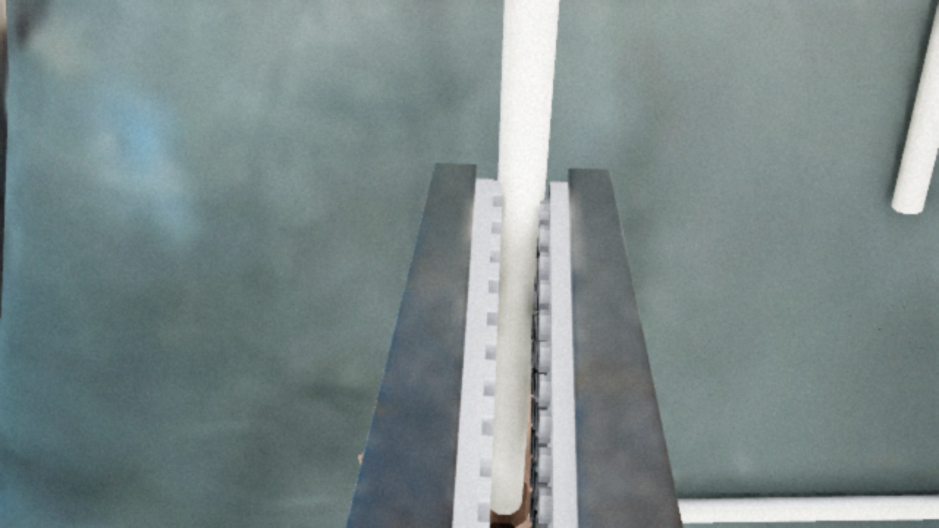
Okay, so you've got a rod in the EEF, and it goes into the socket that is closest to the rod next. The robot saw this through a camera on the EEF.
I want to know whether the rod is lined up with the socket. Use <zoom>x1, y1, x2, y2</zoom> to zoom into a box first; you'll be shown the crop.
<zoom>390, 318, 600, 528</zoom>
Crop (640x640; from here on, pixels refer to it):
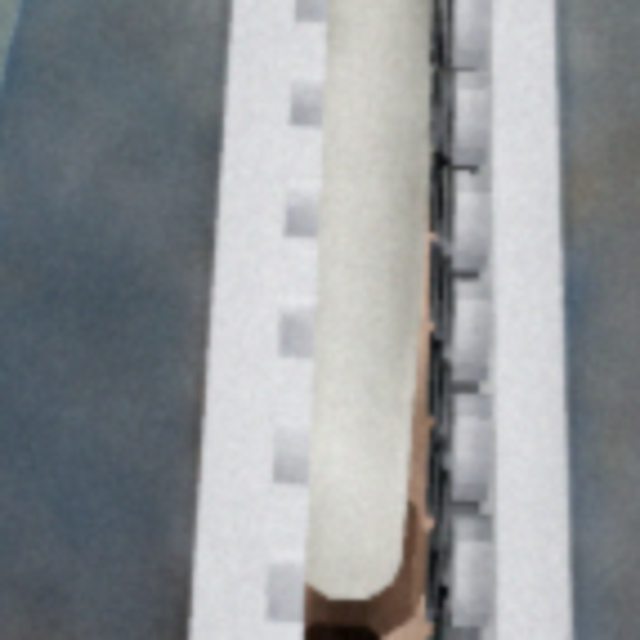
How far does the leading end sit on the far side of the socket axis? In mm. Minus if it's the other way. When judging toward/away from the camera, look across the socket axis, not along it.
-0.3
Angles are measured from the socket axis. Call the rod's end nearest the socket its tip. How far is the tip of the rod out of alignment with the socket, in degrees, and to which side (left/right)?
2 degrees, left
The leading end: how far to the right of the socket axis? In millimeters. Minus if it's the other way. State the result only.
0.5
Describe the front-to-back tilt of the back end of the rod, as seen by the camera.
Leaning away from the camera
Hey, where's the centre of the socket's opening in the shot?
(338, 556)
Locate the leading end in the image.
(347, 556)
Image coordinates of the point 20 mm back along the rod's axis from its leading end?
(362, 283)
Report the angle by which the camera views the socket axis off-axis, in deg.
21 degrees
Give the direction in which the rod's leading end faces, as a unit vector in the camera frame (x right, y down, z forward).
[-0.01, 0.78, 0.63]
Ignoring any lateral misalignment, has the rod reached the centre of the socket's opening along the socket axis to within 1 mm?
yes
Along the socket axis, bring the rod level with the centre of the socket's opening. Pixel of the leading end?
(347, 562)
